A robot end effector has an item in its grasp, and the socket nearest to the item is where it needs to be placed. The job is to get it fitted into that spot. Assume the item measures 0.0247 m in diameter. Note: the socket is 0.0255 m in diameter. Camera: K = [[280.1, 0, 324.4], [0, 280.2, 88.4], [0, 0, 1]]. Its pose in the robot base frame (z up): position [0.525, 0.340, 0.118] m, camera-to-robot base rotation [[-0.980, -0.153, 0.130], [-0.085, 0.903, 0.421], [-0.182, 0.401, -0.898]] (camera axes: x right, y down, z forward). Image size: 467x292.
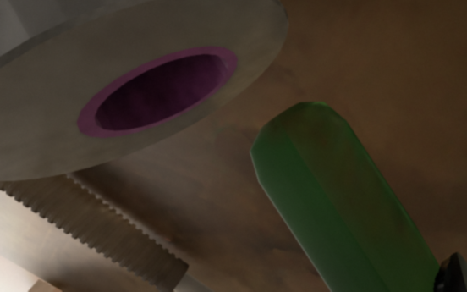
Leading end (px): [281, 115]
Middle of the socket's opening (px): [170, 93]
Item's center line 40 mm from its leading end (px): [375, 260]
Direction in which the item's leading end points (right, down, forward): [-0.55, -0.83, 0.07]
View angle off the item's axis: 85.5°
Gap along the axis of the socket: 14.8 mm
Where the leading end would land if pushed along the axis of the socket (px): [248, 66]
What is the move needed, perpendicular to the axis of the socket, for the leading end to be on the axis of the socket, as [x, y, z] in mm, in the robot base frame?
[9.1, 1.5, 16.5]
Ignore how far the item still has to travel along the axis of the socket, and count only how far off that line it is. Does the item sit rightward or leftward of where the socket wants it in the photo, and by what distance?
Rightward, 16.9 mm
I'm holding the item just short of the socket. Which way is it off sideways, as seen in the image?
Right.
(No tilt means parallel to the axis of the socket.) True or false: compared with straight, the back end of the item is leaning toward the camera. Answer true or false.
false
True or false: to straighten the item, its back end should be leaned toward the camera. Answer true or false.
true
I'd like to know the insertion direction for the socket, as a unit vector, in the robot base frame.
[0.71, -0.63, -0.33]
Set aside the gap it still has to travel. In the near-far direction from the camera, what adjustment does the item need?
Move it nearer the camera.
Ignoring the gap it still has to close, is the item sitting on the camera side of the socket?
No
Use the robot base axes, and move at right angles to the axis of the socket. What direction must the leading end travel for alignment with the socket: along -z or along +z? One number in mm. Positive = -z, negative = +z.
-16.5
